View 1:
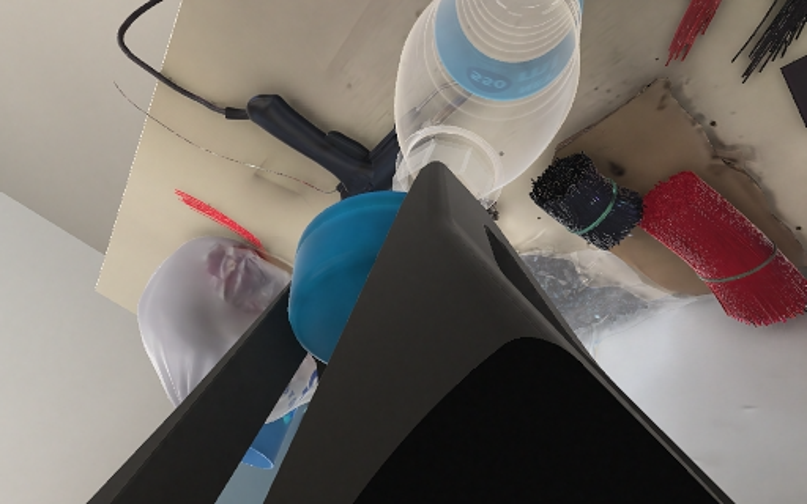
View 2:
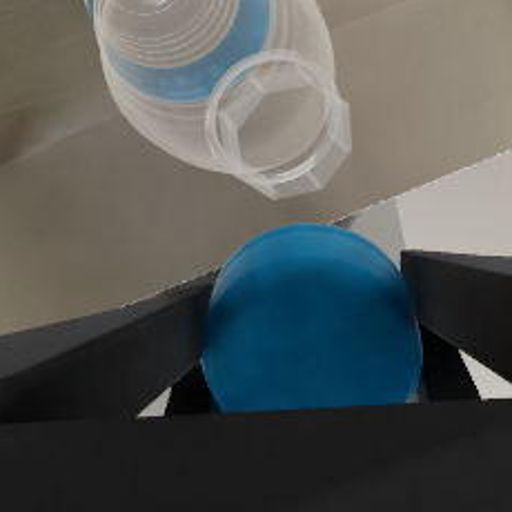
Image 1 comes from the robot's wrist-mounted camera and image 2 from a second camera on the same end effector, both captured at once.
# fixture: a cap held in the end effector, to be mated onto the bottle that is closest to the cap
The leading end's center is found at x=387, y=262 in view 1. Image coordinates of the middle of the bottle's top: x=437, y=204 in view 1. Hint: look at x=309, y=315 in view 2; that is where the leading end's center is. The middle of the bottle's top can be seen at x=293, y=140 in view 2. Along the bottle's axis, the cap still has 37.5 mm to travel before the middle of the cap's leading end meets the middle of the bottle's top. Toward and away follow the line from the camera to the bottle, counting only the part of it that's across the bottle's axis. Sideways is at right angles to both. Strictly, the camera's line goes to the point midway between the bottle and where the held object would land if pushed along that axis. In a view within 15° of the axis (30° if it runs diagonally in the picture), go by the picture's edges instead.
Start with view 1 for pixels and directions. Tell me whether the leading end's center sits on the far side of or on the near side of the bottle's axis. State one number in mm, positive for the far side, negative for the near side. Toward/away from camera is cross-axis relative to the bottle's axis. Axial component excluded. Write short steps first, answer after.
View 1: leading end at x=387, y=262, bottle at x=437, y=204
View 2: leading end at x=309, y=315, bottle at x=293, y=140
Let g be the gap along the axis, d the offset away from view 1's camera, and s the offset to the right in view 1
s ≈ -5.2 mm
In view 1 it looks 13.2 mm out along the axis: 0.68 g + 0.73 d + 0.02 s = 13.2
In view 2 it looks -16.6 mm across the axis (right is positive): 1.0 d - 0.03 s = -16.6
Solving: g = 37.6 mm, d = -16.8 mm
Answer: -16.8
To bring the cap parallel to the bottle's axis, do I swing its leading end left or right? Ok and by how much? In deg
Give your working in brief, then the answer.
Leading end at x=387, y=262
10 mm back along its center line: x=389, y=304
If it were straight, that would be at x=367, y=305
The difference has a component of 19.3 px right
At about 5.97 px/mm, that's 19.3 / 5.97 = 3.2 mm
Its back end leans asin(3.2 / 10) = 19° that way, so its leading end points left
Answer: Right, 19°
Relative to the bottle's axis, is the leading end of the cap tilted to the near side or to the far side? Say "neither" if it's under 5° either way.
Far side
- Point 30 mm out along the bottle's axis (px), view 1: x=403, y=290
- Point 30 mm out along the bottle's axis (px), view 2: x=350, y=207
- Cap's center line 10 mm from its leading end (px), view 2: x=310, y=348
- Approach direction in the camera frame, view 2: [-0.26, -0.39, 0.88]
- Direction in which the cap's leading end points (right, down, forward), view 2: [0.08, -0.27, 0.96]
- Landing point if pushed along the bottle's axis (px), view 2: x=248, y=210
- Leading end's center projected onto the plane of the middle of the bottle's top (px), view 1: x=437, y=148
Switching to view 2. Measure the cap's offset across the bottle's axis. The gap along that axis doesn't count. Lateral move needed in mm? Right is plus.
15.8 mm
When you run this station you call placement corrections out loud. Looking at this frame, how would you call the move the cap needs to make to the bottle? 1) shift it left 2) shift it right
2
